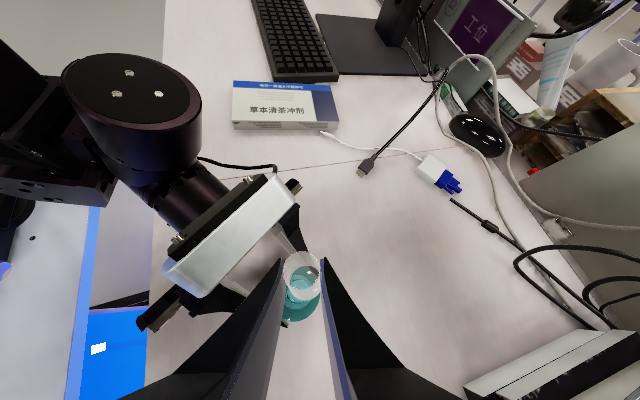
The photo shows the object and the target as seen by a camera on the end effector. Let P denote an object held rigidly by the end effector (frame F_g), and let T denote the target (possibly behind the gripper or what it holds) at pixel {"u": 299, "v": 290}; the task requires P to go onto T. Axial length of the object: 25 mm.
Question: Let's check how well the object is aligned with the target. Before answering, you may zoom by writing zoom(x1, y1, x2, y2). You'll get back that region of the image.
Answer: zoom(240, 220, 340, 320)
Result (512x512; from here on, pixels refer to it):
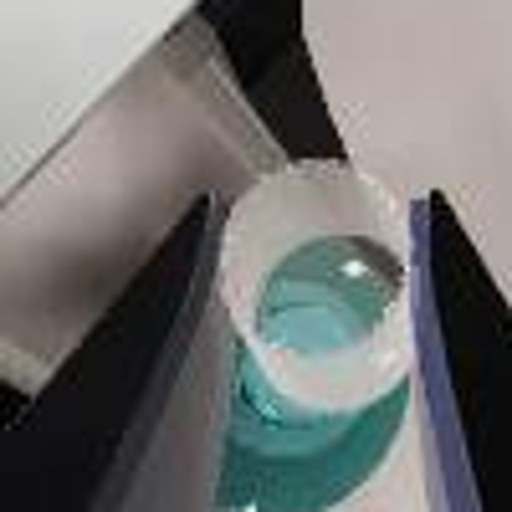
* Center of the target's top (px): (304, 361)
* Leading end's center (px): (337, 315)
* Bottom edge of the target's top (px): (301, 421)
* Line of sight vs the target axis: 3.9 degrees
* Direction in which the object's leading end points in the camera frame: [0.03, 0.58, 0.81]
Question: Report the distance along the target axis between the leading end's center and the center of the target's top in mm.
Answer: Hard to tell from nearly end-on: probably 21 to 38 mm. A side view would settle it.
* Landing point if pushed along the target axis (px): (319, 327)
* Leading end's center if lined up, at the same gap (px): (319, 356)
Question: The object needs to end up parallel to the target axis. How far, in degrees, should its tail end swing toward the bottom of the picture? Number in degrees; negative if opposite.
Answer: 9.9
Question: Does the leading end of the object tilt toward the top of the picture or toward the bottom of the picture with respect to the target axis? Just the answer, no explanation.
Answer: Down
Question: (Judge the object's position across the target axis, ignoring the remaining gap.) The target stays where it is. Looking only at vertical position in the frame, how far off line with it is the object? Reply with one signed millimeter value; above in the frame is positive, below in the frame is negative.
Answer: +4 mm
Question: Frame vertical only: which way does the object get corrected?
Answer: Toward the bottom
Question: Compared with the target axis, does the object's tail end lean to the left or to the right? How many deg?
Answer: 10.8 degrees left
